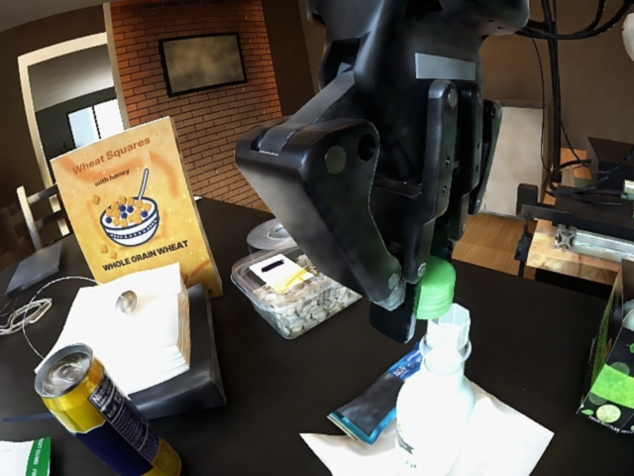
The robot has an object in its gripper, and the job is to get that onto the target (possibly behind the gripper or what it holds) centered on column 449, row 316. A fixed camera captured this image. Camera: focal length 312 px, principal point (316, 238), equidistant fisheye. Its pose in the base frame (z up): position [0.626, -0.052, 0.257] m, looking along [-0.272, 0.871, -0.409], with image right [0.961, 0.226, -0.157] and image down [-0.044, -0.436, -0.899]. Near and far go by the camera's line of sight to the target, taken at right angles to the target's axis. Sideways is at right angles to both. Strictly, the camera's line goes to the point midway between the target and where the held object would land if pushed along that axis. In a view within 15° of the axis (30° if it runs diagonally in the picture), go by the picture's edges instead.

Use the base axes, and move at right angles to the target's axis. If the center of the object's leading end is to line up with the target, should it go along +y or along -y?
-y
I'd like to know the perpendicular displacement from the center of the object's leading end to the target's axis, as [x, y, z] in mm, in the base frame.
[11.6, -4.6, 0.0]
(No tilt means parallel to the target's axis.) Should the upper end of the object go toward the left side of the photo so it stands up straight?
Yes
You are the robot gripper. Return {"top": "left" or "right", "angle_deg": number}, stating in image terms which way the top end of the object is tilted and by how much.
{"top": "right", "angle_deg": 3.5}
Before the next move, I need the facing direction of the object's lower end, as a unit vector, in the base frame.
[-0.05, 0.05, -1.00]
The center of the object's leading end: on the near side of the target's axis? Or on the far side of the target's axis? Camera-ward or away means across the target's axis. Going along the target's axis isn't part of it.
far side
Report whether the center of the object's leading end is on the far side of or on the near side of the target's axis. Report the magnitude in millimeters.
3.0 mm to the far side
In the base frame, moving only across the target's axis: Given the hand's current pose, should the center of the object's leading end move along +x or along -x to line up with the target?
+x
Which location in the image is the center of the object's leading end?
(424, 300)
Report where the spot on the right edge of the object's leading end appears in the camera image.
(451, 302)
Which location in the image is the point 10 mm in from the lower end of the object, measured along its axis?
(426, 282)
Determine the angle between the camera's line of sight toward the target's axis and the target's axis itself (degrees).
50.1
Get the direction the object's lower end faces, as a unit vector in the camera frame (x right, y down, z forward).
[0.11, 0.88, 0.47]
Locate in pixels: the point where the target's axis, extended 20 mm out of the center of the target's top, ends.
(452, 279)
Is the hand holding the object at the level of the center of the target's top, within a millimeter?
no
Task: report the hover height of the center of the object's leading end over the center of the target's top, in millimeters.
6.2
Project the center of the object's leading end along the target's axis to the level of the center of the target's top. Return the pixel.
(423, 311)
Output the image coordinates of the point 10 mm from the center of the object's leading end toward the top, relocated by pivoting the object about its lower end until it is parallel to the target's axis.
(424, 282)
